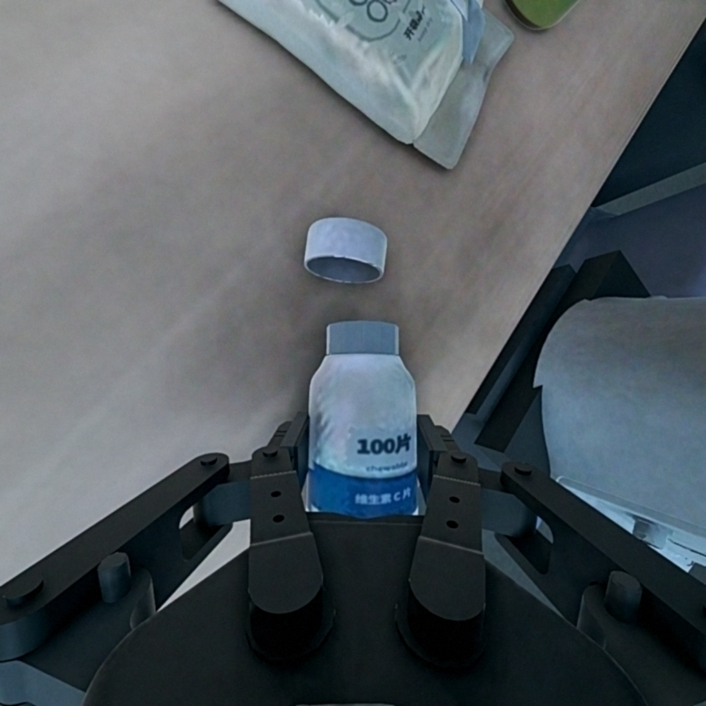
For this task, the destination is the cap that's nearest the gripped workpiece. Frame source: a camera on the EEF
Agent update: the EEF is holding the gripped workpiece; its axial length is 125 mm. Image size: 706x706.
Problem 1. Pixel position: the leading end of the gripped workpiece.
[362, 327]

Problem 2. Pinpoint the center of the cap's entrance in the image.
[343, 270]

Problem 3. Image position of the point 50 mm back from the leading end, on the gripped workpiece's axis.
[362, 435]

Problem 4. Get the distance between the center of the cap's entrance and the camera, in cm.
15.9 cm

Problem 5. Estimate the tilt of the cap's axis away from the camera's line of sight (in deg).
72.3 degrees

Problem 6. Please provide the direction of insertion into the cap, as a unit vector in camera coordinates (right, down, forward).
[0.12, -0.99, 0.07]

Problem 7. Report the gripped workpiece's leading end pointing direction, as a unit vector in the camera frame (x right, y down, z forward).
[0.01, -1.00, 0.09]

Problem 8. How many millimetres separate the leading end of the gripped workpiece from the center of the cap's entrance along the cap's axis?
25.3 mm

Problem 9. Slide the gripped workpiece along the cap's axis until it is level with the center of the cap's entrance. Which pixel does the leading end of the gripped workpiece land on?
[369, 274]

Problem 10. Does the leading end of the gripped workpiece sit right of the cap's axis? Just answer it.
Yes

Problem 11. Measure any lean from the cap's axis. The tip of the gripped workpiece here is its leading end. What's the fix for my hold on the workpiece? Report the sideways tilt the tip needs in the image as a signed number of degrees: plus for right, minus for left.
6.7°

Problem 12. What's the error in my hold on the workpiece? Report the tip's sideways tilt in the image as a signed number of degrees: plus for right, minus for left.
-6.7°

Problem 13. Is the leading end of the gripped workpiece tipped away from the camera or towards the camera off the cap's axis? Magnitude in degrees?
Away, 1.1 degrees
